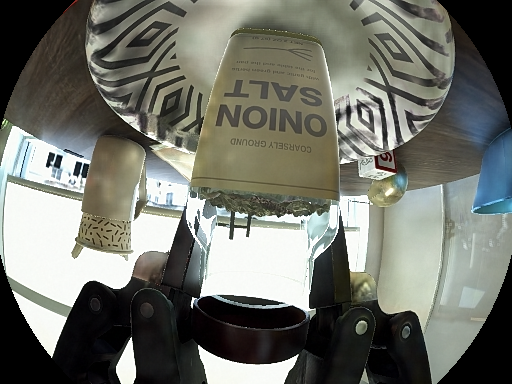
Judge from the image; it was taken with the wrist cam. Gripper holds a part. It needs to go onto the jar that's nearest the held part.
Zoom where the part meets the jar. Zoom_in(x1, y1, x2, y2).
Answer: zoom_in(180, 204, 360, 384)
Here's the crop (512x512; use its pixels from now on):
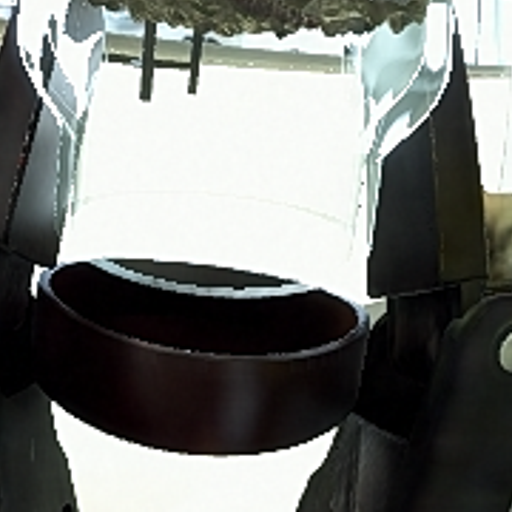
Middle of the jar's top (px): (212, 230)
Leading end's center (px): (204, 297)
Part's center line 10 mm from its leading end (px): (195, 361)
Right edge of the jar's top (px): (366, 237)
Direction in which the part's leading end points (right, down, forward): [0.13, -0.93, 0.34]
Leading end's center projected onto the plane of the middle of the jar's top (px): (212, 222)

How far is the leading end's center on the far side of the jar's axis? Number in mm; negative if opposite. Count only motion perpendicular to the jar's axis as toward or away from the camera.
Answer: 3

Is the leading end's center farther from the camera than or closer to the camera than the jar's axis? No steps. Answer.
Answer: Farther

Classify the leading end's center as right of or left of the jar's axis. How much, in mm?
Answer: 0 mm

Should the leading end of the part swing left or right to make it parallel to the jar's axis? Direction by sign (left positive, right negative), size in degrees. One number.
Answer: 2

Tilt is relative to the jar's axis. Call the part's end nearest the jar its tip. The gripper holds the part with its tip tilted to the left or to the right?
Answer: The tip is tilted to the right.

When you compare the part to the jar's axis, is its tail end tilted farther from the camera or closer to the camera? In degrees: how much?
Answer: Closer, 10°
